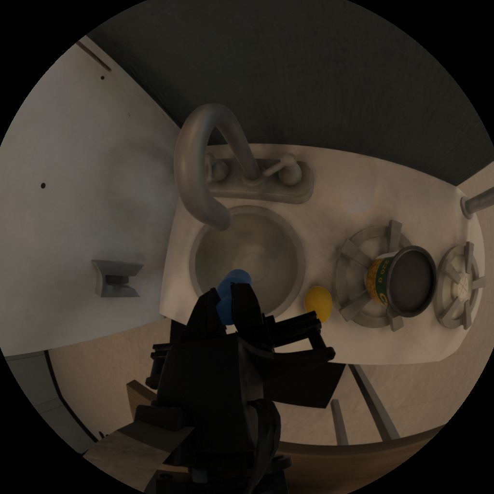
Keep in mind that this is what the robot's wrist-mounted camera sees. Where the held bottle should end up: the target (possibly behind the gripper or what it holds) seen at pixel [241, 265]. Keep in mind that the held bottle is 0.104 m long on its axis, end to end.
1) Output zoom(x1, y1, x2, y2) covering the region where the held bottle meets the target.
zoom(150, 160, 380, 390)
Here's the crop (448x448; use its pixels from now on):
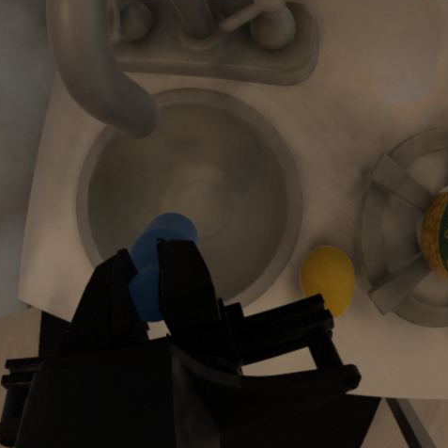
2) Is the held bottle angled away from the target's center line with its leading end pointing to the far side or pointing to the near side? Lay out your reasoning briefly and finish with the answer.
Leading end at (171, 238)
50 mm back along its center line: (164, 258)
If it were straight, that would be at (139, 246)
The difference has a component of 21.9 px to the near side
At about 1.97 px/mm, that's 21.9 / 1.97 = 11.1 mm
Its tail end leans asin(11.1 / 50) = 13° that way, so its leading end points to the far side
So: far side
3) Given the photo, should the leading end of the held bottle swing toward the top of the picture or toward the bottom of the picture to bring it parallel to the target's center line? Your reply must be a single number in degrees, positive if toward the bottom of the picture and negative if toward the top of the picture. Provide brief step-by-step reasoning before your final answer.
Leading end at (171, 238)
50 mm back along its center line: (164, 258)
If it were straight, that would be at (139, 246)
The difference has a component of 14.5 px toward the bottom of the picture
At about 2.1 px/mm, that's 14.5 / 2.1 = 6.9 mm
Its tail end leans asin(6.9 / 50) = 8° that way, so its leading end points toward the top of the picture
So: 8
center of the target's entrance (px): (178, 204)
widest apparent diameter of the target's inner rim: 207 px
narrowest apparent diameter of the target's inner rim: 198 px
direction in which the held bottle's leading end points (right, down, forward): [0.02, 0.00, 1.00]
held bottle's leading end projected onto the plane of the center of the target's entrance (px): (179, 236)
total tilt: 15°
